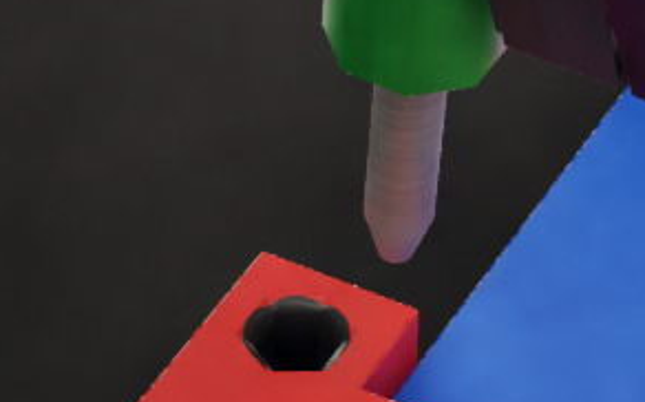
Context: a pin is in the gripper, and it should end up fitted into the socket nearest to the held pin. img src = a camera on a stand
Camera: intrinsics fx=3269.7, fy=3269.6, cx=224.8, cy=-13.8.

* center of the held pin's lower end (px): [395, 253]
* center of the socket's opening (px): [297, 333]
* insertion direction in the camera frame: [0.02, 0.78, 0.62]
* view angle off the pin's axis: 45°
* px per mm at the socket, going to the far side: 8.0
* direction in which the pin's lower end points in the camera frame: [-0.03, 0.76, 0.64]

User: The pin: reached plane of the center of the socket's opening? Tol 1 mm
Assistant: no
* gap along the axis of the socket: 10 mm
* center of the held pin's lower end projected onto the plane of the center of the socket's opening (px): [393, 334]

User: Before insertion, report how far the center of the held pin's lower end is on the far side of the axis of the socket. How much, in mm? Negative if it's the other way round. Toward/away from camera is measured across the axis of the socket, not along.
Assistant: 0

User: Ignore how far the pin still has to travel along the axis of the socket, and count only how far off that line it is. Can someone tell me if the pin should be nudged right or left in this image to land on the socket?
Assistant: It should be nudged left.

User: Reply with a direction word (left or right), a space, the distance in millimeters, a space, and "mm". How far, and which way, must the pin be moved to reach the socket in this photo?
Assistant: left 8 mm
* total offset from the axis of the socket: 8 mm
